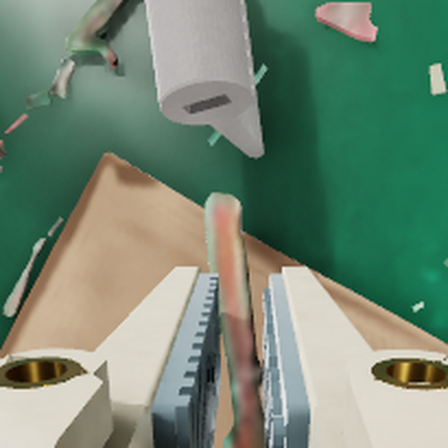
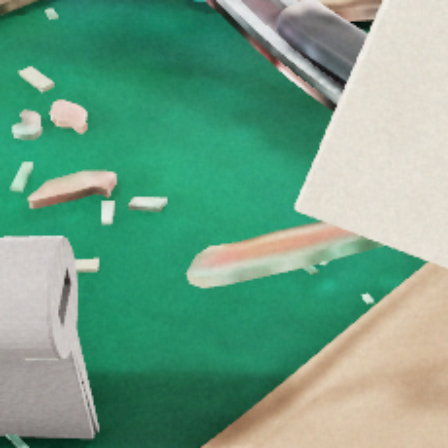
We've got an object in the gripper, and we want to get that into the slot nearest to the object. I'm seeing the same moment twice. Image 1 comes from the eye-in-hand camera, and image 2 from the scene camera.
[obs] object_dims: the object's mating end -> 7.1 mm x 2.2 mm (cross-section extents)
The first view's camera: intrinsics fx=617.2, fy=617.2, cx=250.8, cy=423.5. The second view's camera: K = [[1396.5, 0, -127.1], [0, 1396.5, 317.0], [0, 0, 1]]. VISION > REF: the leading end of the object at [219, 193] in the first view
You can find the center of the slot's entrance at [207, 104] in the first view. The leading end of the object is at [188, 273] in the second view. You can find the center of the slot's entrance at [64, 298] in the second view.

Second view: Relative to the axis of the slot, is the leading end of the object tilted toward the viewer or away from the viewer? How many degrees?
Away, 7.6 deg
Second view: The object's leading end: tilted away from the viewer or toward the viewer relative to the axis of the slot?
Away
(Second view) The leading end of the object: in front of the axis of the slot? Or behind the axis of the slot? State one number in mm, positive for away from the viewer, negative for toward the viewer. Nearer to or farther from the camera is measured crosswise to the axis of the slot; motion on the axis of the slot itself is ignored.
-2
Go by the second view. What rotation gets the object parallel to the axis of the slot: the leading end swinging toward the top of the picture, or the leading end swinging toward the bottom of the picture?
Up
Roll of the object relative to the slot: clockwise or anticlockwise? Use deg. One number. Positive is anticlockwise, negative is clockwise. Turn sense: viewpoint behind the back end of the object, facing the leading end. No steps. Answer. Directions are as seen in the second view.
-9.4
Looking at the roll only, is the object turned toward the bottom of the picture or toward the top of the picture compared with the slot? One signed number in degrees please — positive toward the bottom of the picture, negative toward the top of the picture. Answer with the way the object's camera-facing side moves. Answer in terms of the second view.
-9.4
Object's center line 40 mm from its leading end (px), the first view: [246, 404]
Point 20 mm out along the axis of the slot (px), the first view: [220, 212]
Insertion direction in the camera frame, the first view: [-0.13, -0.99, -0.06]
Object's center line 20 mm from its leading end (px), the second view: [335, 238]
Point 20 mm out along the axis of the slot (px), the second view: [206, 297]
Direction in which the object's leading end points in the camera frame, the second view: [-0.86, 0.22, 0.46]
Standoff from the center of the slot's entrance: 18 mm
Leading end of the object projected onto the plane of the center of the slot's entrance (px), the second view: [62, 274]
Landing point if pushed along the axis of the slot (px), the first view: [206, 95]
